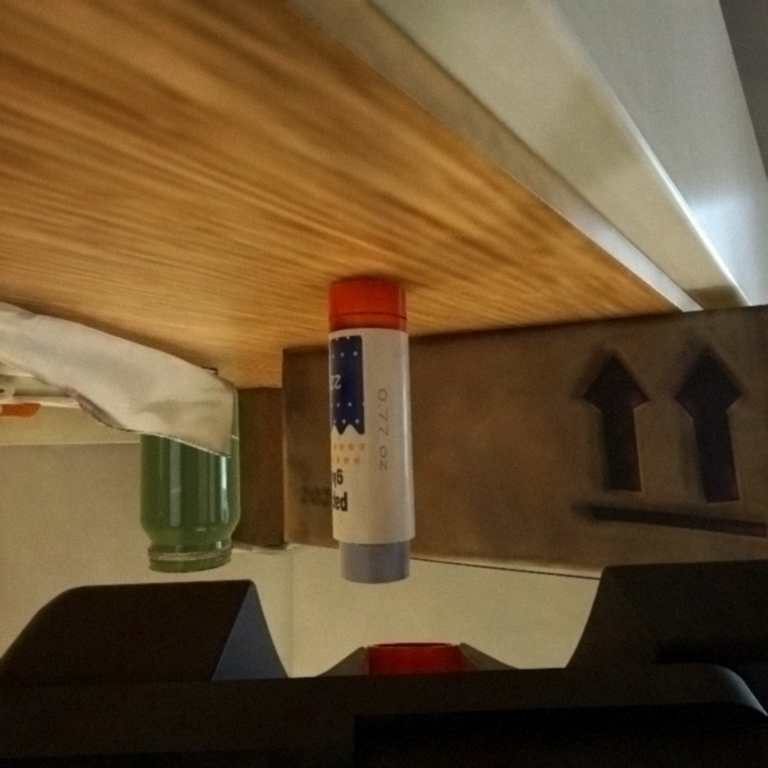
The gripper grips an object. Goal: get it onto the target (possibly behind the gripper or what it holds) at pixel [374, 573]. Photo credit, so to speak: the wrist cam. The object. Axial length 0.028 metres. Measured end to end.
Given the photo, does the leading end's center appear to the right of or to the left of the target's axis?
Right

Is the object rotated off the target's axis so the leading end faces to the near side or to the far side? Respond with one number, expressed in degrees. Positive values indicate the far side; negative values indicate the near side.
19

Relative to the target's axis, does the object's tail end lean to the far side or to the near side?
Near side

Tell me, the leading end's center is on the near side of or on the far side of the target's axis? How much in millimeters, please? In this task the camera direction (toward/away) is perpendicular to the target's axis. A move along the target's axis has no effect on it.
Near side, 6.5 mm

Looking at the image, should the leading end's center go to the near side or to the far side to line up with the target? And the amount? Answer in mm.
Far side, 6.5 mm
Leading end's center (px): (412, 644)
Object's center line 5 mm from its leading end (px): (412, 664)
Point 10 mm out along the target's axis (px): (375, 606)
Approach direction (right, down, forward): [-0.01, -1.00, 0.09]
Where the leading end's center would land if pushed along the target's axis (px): (411, 579)
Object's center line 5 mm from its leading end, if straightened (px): (412, 662)
